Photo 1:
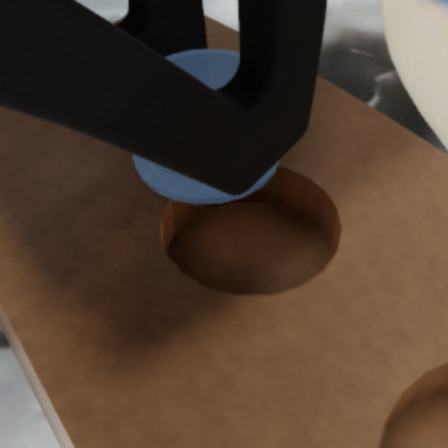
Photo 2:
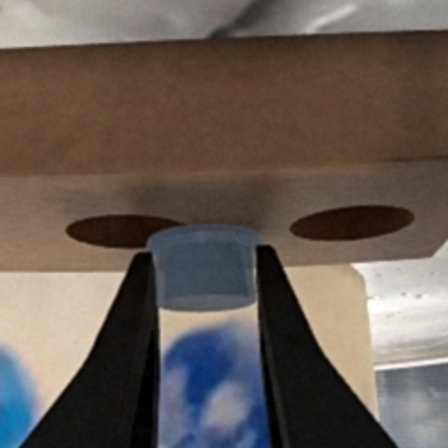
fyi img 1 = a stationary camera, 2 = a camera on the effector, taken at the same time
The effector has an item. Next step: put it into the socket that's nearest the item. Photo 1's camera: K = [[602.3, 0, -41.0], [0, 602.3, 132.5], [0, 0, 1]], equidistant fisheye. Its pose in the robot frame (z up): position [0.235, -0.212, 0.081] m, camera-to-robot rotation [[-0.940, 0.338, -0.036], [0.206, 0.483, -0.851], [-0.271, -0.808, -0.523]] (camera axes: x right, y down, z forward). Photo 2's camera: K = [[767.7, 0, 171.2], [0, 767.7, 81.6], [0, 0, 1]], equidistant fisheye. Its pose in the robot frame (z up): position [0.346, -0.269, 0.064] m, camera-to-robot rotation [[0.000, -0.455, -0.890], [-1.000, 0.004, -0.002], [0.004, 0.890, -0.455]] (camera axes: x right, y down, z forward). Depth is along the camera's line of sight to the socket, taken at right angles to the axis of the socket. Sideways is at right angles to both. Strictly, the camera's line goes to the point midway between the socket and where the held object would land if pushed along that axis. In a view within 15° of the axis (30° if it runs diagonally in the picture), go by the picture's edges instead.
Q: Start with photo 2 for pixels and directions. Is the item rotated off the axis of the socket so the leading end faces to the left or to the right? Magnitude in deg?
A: 1 deg left
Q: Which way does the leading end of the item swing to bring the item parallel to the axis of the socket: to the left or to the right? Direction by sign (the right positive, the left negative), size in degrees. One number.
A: 1
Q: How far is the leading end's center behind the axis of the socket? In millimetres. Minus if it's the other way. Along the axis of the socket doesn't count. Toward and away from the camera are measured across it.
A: 1.9
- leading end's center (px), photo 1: (207, 155)
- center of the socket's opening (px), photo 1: (251, 222)
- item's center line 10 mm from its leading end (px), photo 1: (204, 99)
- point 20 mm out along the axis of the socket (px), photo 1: (253, 95)
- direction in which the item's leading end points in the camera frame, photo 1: [0.28, 0.82, 0.51]
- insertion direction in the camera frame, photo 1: [0.27, 0.81, 0.52]
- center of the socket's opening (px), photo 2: (128, 233)
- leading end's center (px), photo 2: (204, 239)
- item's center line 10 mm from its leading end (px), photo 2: (205, 288)
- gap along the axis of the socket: 0.9 mm
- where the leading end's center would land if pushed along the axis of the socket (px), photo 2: (204, 235)
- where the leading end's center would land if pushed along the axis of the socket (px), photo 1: (207, 160)
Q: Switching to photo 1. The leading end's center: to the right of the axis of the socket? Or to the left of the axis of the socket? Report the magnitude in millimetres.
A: 6.4 mm left
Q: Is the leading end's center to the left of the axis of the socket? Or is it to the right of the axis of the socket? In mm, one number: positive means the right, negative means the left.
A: -6.4
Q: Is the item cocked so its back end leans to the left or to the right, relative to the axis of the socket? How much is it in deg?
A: 1 deg left
